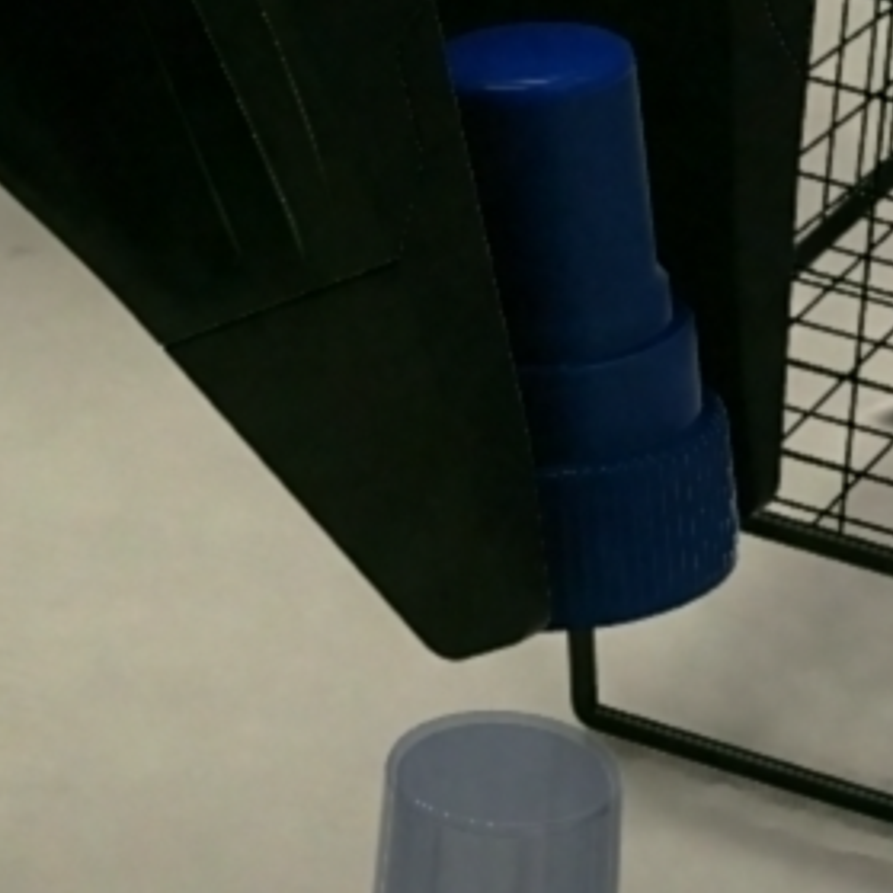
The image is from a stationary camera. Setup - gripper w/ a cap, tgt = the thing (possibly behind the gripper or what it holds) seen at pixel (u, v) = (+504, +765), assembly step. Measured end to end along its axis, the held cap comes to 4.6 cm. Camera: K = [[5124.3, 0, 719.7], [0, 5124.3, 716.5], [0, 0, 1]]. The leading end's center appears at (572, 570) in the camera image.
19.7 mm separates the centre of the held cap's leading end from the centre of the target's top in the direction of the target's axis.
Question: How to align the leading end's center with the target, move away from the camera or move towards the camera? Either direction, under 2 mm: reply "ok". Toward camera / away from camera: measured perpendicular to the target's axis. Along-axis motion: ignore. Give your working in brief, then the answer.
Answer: Leading end at (572, 570), target at (504, 765)
Gap along the axis ≈ 19.7 mm
Pushed straight on, it lands at (556, 771)
Its miss has a component of 2.1 px towards the camera
Scale that way ≈ 5.93 px/mm
Offset = 2.1 / 5.93 = 0.4 mm
Final answer: ok
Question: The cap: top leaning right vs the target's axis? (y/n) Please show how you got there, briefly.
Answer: Leading end at (572, 570)
30 mm back along its center line: (540, 229)
If it were straight, that would be at (597, 244)
The difference has a component of 57.8 px left
At about 12.34 px/mm, that's 57.8 / 12.34 = 4.7 mm
Its top leans asin(4.7 / 30) = 9° that way, so its leading end points right
Final answer: no
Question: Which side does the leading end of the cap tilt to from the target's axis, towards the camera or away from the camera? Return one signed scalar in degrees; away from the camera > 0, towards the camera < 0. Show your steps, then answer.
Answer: If it were straight, the cap would be seen about 62° from end-on
It's seen about 68° from end-on
Its top leans 68 - 62 = 6° away from the camera, so its leading end points towards the camera
Final answer: -6
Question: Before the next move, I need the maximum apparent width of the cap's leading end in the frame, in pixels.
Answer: 333
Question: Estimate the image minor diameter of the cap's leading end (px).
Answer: 125
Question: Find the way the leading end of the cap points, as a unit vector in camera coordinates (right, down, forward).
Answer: [0.07, 0.91, 0.41]
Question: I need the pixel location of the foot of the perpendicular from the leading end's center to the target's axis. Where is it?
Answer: (519, 564)
